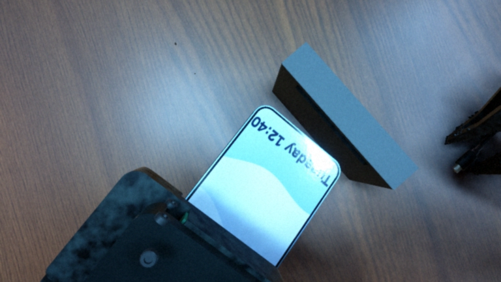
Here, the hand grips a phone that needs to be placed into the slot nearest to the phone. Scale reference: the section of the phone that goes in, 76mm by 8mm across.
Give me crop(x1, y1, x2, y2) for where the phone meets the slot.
crop(180, 20, 430, 270)
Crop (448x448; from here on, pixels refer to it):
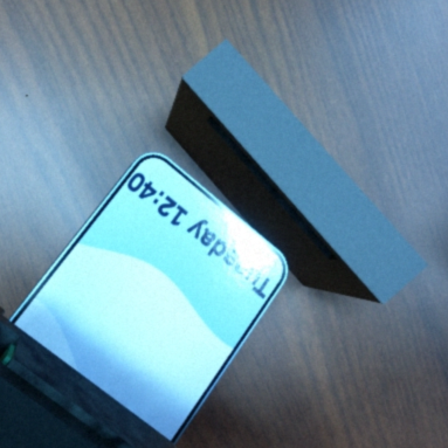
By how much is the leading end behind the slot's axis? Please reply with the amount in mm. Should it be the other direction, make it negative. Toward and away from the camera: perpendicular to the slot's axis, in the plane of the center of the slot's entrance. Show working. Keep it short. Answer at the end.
Leading end at (221, 205), slot at (270, 188)
Gap along the axis ≈ 21.9 mm
Pushed straight in, it lands at (262, 169)
Its miss has a component of 6.6 px toward the viewer
Scale that way ≈ 0.75 px/mm
Offset = 6.6 / 0.75 = 8.8 mm
=> -8.8
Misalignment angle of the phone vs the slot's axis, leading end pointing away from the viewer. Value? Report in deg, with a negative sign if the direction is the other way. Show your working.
If it were straight, the phone would be seen about 78° from end-on
It's seen about 72° from end-on
Its tail end leans 78 - 72 = 6° toward the viewer, so its leading end points away from the viewer
=> 6
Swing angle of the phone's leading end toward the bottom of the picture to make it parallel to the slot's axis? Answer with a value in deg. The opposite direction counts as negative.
12
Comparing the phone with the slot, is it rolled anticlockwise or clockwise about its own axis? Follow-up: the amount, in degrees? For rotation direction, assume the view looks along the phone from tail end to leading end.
8 deg clockwise
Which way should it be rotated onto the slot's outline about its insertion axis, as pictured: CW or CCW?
CCW
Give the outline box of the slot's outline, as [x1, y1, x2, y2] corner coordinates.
[206, 114, 338, 260]
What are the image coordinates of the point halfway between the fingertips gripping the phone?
(64, 417)
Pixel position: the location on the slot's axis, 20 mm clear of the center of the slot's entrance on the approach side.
(234, 219)
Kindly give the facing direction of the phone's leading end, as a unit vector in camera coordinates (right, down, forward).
[0.60, -0.78, 0.19]
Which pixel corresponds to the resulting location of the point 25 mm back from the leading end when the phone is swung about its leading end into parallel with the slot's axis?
(173, 247)
